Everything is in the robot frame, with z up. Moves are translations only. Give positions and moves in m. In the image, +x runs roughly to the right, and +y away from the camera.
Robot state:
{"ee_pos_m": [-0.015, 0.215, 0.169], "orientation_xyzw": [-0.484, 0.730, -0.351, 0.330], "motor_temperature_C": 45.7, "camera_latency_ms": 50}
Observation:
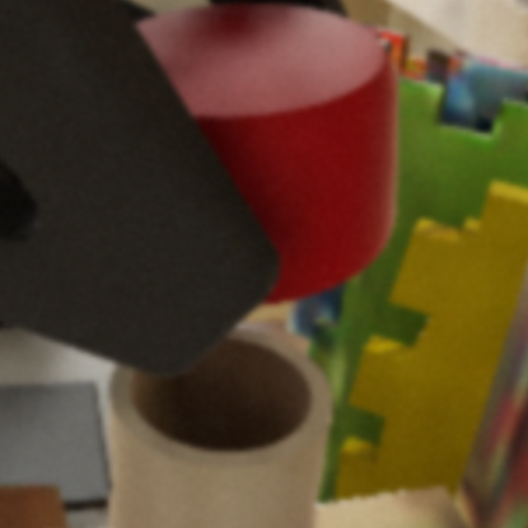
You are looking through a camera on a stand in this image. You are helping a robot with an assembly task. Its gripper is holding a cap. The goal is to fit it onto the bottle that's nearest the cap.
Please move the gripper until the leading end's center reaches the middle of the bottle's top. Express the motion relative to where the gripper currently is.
[-0.001, 0.000, -0.019]
